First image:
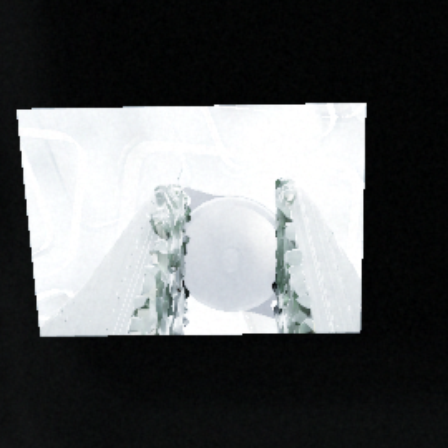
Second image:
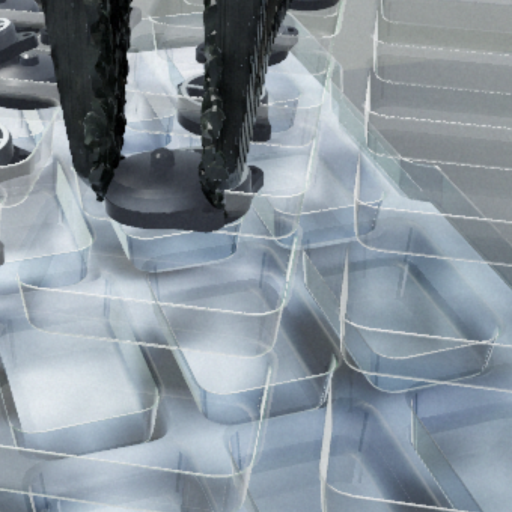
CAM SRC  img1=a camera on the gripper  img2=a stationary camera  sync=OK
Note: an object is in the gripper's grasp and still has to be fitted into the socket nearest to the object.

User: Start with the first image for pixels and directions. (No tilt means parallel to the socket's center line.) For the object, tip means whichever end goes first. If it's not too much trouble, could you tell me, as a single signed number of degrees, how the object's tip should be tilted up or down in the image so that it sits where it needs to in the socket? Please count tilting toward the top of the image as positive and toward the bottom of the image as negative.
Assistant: -8°
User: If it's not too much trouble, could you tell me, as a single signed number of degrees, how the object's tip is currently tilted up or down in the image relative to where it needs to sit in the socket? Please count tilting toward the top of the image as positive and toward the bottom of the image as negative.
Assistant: +8°
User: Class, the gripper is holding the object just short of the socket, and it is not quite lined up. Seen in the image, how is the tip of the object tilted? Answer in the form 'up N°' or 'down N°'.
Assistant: up 8°
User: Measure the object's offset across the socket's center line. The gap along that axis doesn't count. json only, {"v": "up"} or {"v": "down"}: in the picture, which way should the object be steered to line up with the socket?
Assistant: {"v": "up"}
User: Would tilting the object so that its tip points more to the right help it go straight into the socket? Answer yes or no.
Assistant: yes
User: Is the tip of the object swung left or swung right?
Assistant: It's swung left.
